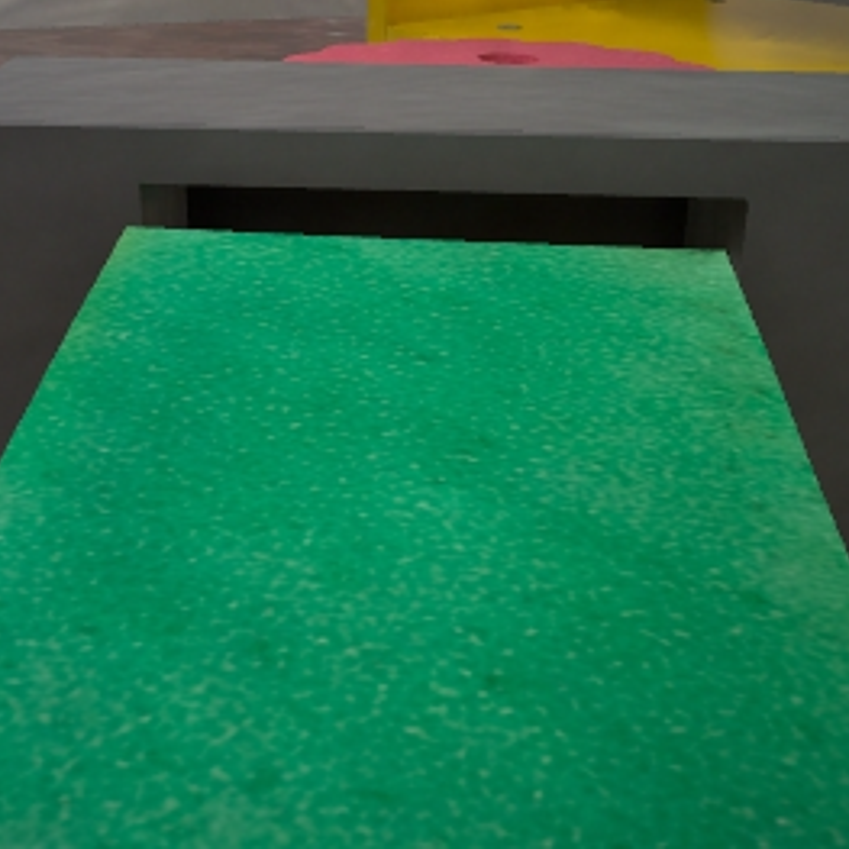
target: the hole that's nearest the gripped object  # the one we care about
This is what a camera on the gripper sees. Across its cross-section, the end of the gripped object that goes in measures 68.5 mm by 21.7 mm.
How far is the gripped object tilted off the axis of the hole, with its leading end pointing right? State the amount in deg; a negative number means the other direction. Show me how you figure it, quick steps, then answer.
Leading end at (421, 320)
50 mm back along its center line: (409, 579)
If it were straight, that would be at (423, 527)
The difference has a component of 16.8 px left
At about 11.65 px/mm, that's 16.8 / 11.65 = 1.4 mm
Its tail end leans asin(1.4 / 50) = 2° that way, so its leading end points right
Final answer: +2
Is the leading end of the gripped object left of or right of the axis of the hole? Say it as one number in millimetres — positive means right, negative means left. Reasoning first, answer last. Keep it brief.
Leading end at (421, 320), hole at (439, 294)
Gap along the axis ≈ 9.0 mm
Pushed straight in, it lands at (420, 294)
Its miss has a component of 19.2 px left
Scale that way ≈ 8.08 px/mm
Offset = 19.2 / 8.08 = 2.4 mm
Final answer: -2.4
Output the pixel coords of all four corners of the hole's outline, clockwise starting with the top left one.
(139, 183), (749, 196), (724, 398), (150, 384)
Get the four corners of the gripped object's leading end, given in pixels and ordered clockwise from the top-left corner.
(127, 225), (725, 248), (700, 410), (138, 387)
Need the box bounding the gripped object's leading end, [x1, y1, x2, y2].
[127, 225, 725, 410]
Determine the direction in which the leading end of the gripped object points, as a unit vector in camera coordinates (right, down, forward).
[0.05, -0.49, 0.87]
